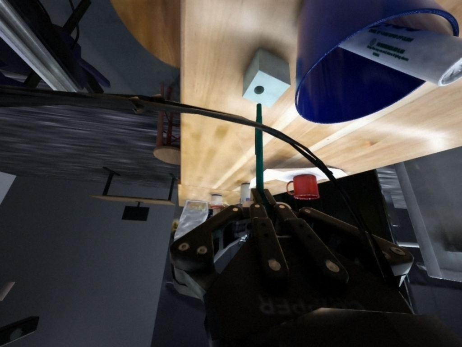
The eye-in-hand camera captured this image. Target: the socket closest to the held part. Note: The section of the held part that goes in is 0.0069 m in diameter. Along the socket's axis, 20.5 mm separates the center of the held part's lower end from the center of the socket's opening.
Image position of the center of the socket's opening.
(259, 90)
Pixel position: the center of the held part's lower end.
(259, 104)
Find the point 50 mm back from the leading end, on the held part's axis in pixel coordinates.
(259, 144)
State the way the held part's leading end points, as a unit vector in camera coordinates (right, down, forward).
[0.02, -0.99, 0.16]
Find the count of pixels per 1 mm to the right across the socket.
0.8
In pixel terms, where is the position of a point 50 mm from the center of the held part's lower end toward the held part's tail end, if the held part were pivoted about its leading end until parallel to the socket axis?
(258, 141)
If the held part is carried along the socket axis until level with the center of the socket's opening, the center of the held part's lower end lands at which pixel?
(259, 91)
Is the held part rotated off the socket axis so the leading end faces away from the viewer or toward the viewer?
toward
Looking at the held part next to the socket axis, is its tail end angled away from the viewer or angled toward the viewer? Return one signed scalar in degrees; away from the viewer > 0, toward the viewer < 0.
9.9
